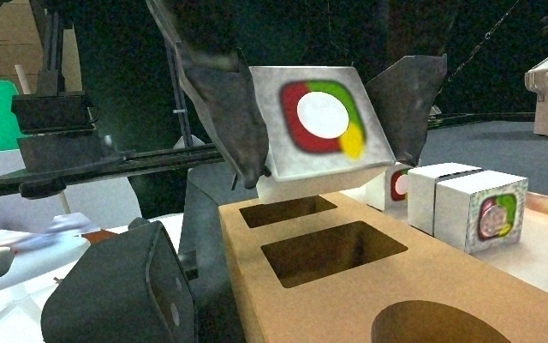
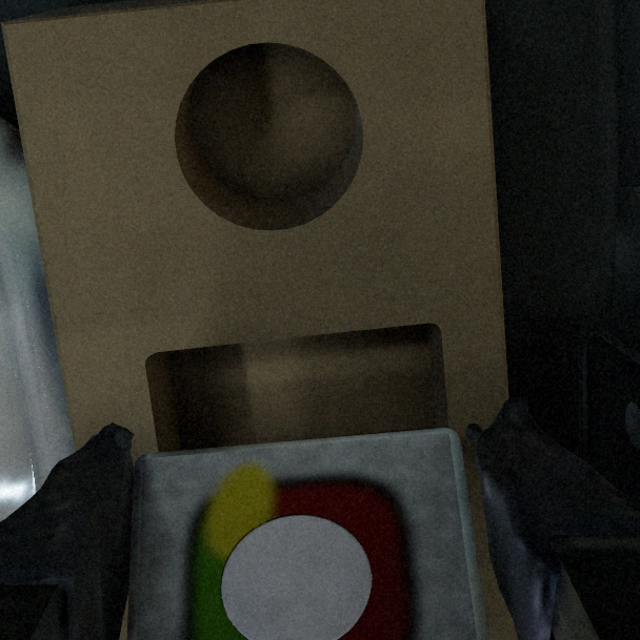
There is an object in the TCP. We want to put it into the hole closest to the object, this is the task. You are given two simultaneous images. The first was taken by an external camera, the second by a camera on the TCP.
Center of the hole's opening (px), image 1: [330, 247]
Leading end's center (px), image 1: [326, 185]
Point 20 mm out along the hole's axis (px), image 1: [326, 187]
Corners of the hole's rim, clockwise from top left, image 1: [259, 246], [360, 219], [411, 249], [284, 289]
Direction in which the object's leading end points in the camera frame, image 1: [0.23, 0.91, -0.34]
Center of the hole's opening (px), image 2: [301, 420]
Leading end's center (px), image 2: [303, 483]
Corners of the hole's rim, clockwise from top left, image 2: [143, 352], [440, 322], [453, 485], [167, 514]
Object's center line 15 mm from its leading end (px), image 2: [308, 597]
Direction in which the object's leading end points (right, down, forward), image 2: [-0.04, -0.77, 0.64]
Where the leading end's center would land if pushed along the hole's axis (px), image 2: [302, 419]
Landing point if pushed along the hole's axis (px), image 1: [330, 248]
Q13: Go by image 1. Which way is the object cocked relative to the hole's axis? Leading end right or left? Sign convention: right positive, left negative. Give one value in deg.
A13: 14
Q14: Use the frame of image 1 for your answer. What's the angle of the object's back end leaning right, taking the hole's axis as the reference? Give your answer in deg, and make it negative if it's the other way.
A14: -14
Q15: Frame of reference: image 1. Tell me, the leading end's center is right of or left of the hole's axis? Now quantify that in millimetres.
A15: Left, 0.1 mm
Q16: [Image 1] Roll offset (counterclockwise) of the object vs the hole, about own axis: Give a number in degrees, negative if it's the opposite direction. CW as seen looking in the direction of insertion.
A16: 0
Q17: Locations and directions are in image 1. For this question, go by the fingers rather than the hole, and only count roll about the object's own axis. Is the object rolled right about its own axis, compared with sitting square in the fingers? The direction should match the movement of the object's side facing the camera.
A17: Yes
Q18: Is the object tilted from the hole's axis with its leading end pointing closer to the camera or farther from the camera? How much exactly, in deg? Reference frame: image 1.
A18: Closer, 31°
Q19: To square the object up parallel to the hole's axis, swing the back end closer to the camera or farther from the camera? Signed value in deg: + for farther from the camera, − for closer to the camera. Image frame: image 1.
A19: -31
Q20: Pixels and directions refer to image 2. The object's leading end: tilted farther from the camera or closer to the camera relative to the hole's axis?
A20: Closer
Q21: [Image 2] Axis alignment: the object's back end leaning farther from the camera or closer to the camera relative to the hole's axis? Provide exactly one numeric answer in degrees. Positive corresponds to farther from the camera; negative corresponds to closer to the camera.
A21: 34
